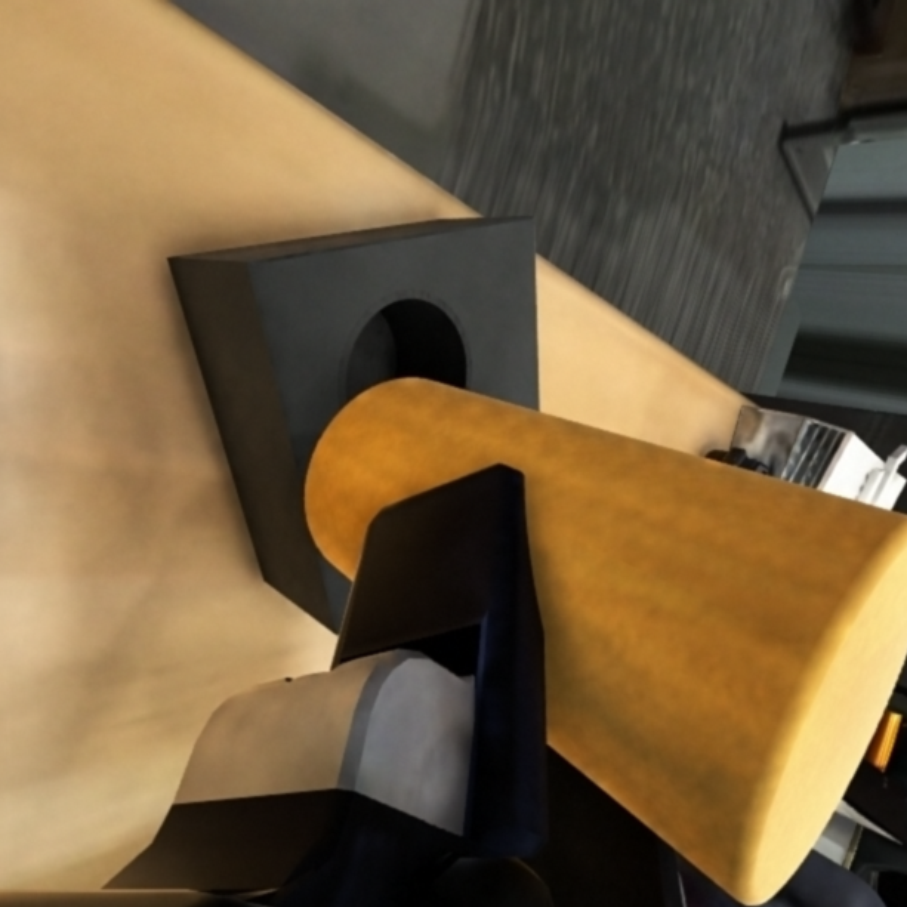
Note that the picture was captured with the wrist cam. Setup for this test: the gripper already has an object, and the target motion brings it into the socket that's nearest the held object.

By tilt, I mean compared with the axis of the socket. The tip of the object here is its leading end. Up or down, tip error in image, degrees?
Up 3°

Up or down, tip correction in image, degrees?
Down 3°

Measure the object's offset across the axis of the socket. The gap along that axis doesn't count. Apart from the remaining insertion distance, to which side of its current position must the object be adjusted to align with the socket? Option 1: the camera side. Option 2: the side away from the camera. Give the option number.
2

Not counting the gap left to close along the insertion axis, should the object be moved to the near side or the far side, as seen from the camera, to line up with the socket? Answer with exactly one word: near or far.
far

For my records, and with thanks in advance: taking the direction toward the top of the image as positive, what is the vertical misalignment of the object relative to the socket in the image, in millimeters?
-20.5 mm

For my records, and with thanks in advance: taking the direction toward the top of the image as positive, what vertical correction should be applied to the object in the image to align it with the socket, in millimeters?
+20.5 mm

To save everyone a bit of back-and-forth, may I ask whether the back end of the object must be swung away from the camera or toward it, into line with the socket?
Away

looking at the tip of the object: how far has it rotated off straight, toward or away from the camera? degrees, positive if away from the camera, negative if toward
+6°

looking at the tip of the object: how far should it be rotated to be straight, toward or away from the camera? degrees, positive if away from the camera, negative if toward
-6°
